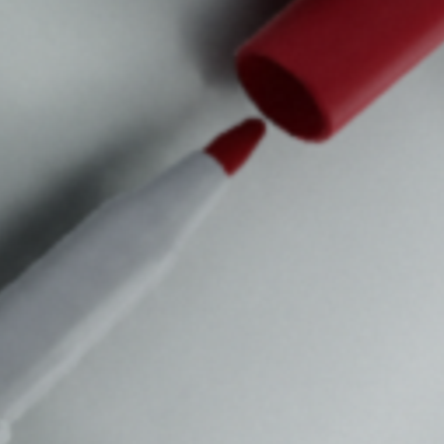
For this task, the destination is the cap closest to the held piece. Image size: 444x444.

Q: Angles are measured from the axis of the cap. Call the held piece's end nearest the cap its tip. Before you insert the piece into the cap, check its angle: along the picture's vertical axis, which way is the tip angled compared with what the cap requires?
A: Up

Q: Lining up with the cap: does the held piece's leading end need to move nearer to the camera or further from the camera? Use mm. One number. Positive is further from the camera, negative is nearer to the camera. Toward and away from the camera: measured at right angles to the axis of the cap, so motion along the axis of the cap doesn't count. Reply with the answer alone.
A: -2.8

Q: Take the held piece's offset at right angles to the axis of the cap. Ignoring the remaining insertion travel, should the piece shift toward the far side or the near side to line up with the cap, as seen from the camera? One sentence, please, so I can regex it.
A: It should shift toward the near side.

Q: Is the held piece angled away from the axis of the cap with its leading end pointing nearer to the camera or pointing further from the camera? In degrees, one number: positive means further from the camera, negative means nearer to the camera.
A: 2

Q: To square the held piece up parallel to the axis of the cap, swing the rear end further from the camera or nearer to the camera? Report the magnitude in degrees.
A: 2° further

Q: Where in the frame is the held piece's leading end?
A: (262, 121)

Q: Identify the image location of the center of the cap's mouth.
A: (280, 96)

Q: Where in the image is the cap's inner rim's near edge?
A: (299, 79)

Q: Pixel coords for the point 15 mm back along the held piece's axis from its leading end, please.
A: (143, 230)

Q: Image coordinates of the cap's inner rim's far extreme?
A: (262, 111)

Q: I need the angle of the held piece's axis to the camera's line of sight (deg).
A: 64

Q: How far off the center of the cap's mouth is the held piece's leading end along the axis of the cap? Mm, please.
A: 1.5 mm

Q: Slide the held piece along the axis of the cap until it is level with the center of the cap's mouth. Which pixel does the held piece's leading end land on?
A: (274, 110)

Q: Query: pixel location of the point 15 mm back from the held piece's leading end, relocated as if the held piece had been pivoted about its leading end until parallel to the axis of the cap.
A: (138, 227)
